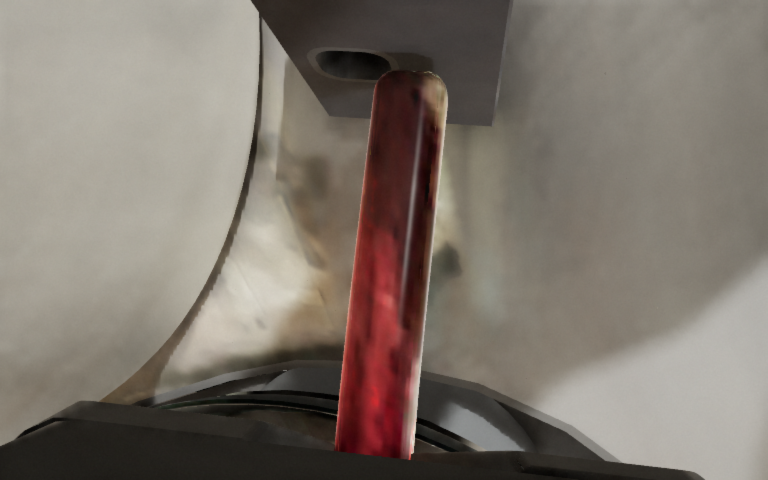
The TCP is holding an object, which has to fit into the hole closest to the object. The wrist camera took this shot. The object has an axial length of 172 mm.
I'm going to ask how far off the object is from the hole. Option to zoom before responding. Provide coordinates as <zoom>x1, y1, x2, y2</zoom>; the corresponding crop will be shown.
<zoom>250, 0, 570, 320</zoom>
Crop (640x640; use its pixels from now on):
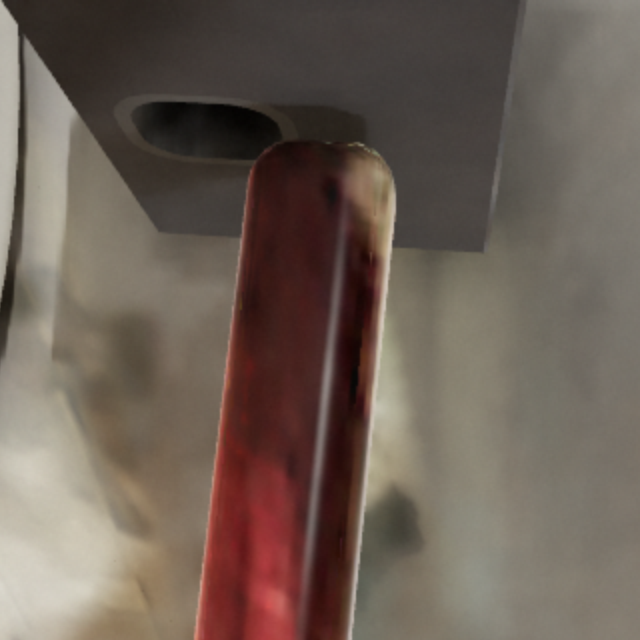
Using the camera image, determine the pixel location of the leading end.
(326, 149)
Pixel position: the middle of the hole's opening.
(208, 132)
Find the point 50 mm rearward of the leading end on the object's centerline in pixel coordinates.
(277, 625)
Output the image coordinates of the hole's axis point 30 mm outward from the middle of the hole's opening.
(176, 398)
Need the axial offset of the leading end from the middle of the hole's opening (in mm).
2.8 mm
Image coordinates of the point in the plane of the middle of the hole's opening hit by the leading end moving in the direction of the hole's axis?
(329, 124)
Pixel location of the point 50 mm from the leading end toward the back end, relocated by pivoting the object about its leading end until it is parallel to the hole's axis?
(274, 625)
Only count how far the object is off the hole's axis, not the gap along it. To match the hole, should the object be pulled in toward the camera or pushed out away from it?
Pushed out
